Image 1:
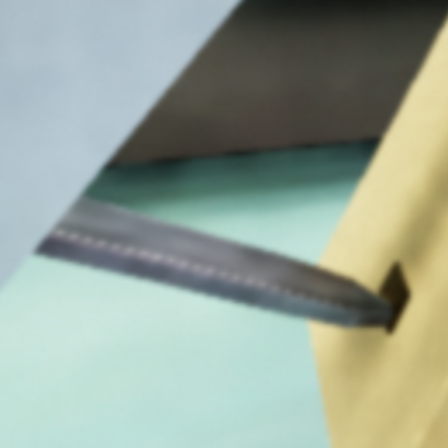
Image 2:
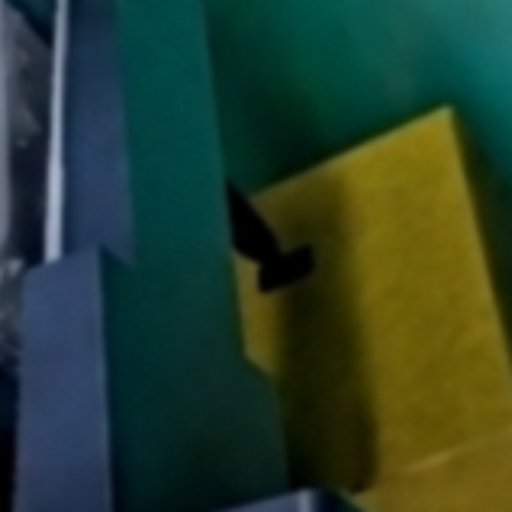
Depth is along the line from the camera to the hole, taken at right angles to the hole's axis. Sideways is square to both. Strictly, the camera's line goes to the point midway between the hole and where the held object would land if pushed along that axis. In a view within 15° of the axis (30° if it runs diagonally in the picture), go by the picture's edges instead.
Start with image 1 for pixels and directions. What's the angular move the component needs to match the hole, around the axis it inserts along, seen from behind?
14 degrees counterclockwise
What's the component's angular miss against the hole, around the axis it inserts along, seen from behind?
14 degrees clockwise
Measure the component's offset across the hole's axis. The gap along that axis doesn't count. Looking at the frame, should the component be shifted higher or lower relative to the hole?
Higher
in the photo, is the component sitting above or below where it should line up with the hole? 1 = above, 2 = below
2
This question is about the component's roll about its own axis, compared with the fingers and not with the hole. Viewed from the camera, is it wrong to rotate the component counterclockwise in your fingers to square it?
No
